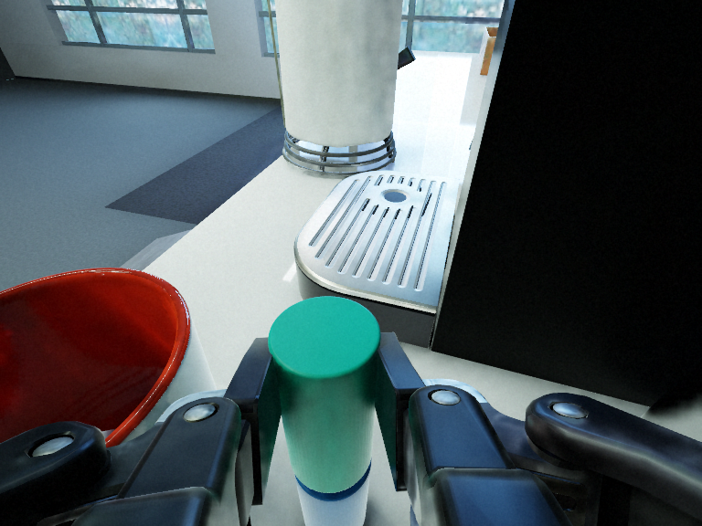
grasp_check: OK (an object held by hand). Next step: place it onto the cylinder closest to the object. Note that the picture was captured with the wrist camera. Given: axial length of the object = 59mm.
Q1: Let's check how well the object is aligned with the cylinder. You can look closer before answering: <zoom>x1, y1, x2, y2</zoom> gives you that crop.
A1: <zoom>150, 206, 470, 526</zoom>
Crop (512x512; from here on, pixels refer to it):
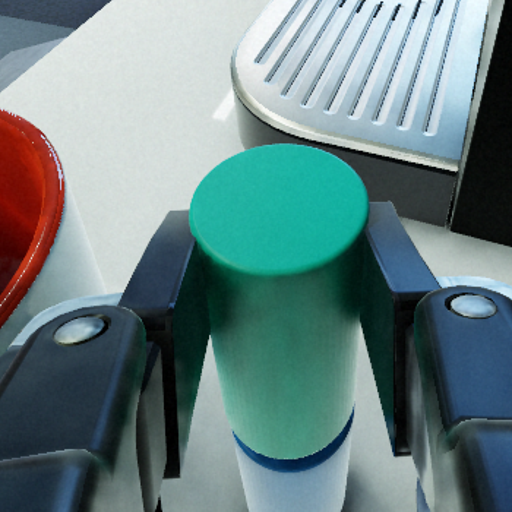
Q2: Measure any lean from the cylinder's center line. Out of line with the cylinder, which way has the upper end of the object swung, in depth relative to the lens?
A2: Away from the lens
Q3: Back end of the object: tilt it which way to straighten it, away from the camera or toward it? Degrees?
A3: Toward the camera, 4°
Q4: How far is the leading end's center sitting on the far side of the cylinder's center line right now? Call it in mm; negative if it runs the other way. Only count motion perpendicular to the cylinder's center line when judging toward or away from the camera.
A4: -0.8
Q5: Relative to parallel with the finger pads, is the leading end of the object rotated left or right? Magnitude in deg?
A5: right, 1°
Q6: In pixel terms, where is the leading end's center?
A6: (289, 387)
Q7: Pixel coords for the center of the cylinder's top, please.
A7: (291, 397)
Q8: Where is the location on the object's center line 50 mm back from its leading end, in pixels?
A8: (281, 236)
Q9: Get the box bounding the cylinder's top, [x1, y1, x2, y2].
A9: [227, 336, 355, 471]
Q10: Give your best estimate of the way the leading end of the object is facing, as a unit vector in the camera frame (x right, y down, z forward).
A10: [-0.01, 0.82, 0.57]
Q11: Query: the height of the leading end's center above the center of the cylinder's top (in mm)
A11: 6.9 mm
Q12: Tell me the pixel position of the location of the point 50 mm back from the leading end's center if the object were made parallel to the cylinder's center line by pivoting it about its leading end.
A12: (281, 253)
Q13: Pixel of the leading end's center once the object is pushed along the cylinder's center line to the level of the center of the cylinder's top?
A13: (290, 401)
